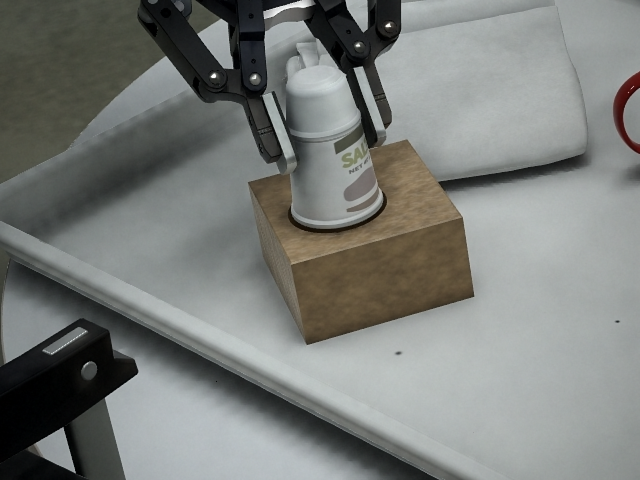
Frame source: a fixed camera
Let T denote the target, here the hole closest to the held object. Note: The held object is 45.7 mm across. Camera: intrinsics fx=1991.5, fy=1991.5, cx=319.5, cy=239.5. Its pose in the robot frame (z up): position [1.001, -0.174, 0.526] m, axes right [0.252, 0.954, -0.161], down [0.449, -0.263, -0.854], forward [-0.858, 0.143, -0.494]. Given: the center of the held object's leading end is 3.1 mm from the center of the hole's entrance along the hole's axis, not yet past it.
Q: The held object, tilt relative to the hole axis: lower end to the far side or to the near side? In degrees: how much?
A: 0°
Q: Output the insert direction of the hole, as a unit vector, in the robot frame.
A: [0.00, 0.00, -1.00]
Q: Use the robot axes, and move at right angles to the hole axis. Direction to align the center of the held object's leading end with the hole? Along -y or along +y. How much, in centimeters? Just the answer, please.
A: +y, 0.1 cm
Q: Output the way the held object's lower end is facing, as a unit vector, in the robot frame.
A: [0.00, -0.01, -1.00]
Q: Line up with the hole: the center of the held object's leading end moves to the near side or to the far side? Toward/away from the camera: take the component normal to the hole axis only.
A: Far side
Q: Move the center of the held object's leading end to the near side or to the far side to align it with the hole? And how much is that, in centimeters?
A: Far side, 0.4 cm
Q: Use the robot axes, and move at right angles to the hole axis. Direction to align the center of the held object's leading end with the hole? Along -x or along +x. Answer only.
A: -x
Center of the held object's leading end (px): (337, 205)
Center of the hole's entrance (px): (337, 207)
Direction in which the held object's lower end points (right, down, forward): [0.16, 0.86, 0.49]
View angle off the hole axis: 61°
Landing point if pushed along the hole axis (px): (338, 211)
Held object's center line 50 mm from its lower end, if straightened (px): (321, 116)
